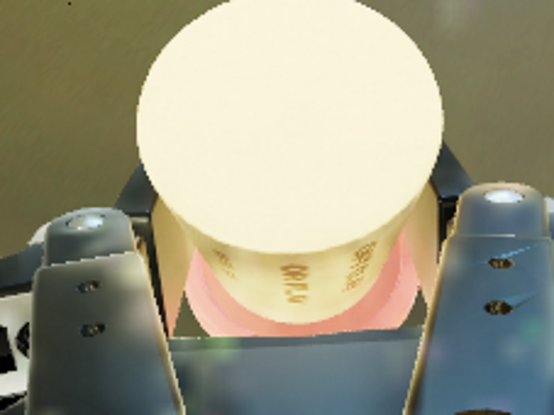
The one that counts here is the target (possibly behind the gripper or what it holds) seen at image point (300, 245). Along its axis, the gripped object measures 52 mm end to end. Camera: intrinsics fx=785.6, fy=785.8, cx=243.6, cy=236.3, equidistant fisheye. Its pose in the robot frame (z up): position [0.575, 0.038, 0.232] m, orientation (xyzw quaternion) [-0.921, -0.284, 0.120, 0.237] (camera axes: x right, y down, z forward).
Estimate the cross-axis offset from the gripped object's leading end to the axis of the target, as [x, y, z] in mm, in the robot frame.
[-1.1, 2.3, 0.0]
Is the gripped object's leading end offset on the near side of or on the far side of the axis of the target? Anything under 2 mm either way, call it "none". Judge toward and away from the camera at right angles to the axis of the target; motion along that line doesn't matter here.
Near side
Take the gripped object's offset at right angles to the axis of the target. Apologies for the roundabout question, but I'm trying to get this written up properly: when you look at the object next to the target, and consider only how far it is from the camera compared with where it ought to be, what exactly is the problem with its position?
It's too close to the camera
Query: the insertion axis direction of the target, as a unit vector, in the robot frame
[0.00, 0.00, -1.00]
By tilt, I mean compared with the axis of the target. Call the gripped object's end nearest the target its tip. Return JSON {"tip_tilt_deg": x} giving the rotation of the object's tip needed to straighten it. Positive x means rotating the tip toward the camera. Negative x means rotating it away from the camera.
{"tip_tilt_deg": 8.8}
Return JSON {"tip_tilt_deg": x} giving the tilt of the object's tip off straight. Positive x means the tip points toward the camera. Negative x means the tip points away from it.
{"tip_tilt_deg": -8.8}
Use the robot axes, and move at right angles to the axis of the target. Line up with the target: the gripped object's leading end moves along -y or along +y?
+y
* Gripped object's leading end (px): [298, 237]
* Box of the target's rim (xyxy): [196, 161, 404, 341]
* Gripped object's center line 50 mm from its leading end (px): [289, 115]
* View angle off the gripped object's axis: 21.5°
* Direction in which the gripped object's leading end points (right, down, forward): [0.09, 0.37, 0.93]
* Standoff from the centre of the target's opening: 8 mm
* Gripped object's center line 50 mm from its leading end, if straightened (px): [288, 75]
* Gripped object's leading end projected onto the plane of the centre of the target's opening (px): [299, 256]
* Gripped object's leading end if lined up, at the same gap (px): [299, 226]
